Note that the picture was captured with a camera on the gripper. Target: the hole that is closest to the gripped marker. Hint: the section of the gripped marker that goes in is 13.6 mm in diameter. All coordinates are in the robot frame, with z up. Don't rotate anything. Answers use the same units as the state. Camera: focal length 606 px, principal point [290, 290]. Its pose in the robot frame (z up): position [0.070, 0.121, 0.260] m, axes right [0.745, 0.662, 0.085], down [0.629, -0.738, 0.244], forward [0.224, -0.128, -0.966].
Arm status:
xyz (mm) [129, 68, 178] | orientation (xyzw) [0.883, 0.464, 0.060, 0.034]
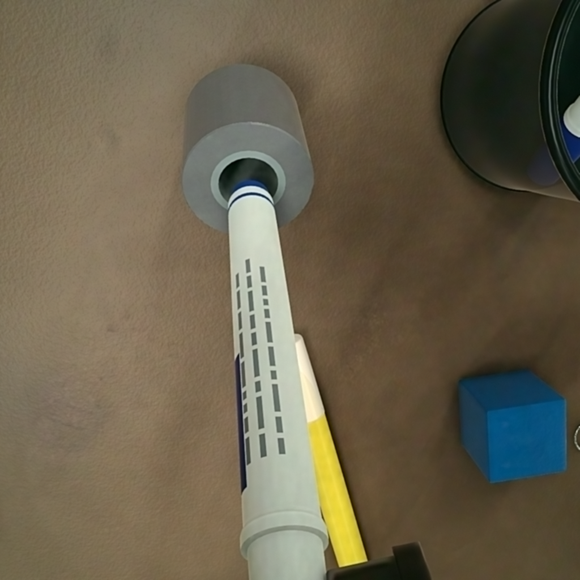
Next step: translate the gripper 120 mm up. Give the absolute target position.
[129, 68, 298]
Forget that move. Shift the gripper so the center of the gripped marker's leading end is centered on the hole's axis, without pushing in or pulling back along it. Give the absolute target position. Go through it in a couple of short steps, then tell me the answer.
Now at [129, 68, 178]
Move by [-2, 1, 1]
x: 129 - 2 = 127
y: 68 + 1 = 69
z: 178 + 1 = 179
Answer: [127, 69, 179]
